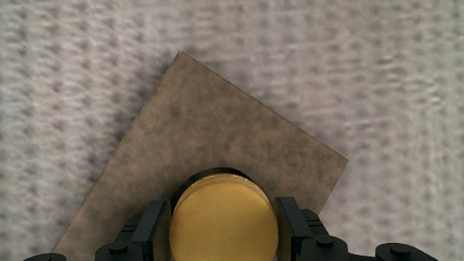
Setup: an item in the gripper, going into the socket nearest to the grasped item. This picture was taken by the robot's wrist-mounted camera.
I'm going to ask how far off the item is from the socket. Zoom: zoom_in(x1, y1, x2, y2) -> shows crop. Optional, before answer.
zoom_in(120, 41, 340, 261)
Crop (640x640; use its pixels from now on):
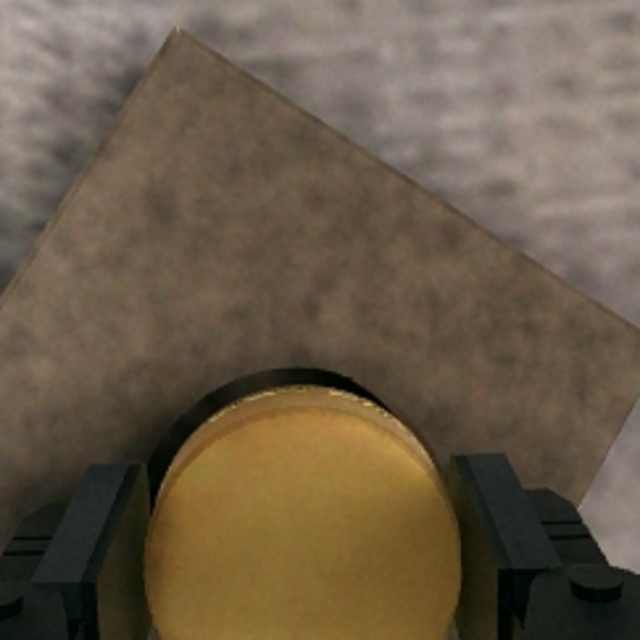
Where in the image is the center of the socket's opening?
(295, 531)
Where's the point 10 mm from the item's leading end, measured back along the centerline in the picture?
(303, 551)
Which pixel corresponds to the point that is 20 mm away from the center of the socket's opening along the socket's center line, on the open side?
(325, 562)
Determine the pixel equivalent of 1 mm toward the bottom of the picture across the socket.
7.3
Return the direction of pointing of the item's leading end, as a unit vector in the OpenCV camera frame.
[-0.04, -0.03, 1.00]
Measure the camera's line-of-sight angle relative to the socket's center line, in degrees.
15
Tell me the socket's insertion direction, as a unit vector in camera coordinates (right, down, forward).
[-0.21, 0.03, 0.98]
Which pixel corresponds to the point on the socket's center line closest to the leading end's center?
(301, 537)
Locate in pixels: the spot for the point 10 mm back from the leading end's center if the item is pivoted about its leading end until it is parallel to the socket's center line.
(316, 546)
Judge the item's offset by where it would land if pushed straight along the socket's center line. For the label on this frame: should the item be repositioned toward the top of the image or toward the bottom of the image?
Bottom
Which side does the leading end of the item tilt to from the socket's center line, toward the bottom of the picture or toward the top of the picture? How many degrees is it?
4° up
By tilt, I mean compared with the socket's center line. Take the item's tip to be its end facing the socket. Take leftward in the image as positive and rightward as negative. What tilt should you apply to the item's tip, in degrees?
10°
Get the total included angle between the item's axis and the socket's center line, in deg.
11
